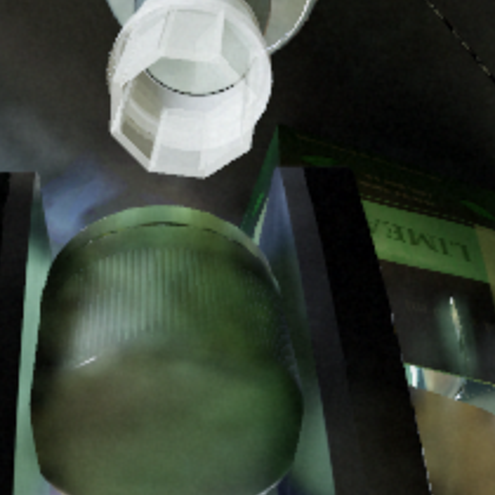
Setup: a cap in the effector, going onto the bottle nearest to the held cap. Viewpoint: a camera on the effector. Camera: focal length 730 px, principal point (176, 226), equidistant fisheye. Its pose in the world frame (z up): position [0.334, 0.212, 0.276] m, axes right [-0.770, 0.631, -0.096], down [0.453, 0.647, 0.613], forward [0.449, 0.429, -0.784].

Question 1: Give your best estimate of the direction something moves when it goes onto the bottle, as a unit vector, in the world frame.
[0.00, 0.00, -1.00]
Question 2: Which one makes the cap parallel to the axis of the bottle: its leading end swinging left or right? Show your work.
Leading end at (159, 304)
20 mm back along its center line: (167, 449)
If it were straight, that would be at (134, 460)
The difference has a component of 30.0 px right
At about 11.48 px/mm, that's 30.0 / 11.48 = 2.6 mm
Its rear end leans asin(2.6 / 20) = 7° that way, so its leading end points left
=> right
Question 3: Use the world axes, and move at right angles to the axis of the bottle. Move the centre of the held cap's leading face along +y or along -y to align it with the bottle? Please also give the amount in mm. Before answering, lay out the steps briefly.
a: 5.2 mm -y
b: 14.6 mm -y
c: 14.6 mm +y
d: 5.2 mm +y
Move right ≈ -1.2 mm, along [-0.68, 0.74, 0.00]
Move to the far side ≈ -6.3 mm, along [0.74, 0.68, 0.00]
y: -1.2 × 0.74 + -6.3 × 0.68 = -5.2 mm
=> a
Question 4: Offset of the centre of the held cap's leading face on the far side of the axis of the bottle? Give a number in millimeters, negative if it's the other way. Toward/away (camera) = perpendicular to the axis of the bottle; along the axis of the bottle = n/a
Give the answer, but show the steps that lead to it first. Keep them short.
Leading end at (159, 304), bottle at (182, 115)
Gap along the axis ≈ 29.4 mm
Pushed straight on, it lands at (184, 155)
Its miss has a component of 39.7 px to the far side
Scale that way ≈ 6.27 px/mm
Offset = 39.7 / 6.27 = 6.3 mm
=> 6.3
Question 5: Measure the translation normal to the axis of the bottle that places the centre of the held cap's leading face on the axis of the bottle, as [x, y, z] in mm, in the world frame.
[-3.9, -5.2, 0.0]
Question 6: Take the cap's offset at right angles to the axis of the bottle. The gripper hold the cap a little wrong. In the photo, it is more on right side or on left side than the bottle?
Right side
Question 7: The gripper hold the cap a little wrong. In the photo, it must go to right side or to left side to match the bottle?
Left side
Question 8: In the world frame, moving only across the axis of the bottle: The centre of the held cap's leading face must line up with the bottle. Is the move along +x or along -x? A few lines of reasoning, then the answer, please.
Move right ≈ -1.2 mm, along [-0.68, 0.74, 0.00]
Move to the far side ≈ -6.3 mm, along [0.74, 0.68, 0.00]
x: -1.2 × -0.68 + -6.3 × 0.74 = -3.8 mm
=> -x
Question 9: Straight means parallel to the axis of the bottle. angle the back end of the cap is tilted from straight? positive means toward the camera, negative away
+6°
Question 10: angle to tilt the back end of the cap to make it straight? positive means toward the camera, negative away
-6°
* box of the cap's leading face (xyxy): [43, 204, 275, 385]
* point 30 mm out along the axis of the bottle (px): (155, 261)
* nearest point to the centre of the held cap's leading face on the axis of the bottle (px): (156, 258)
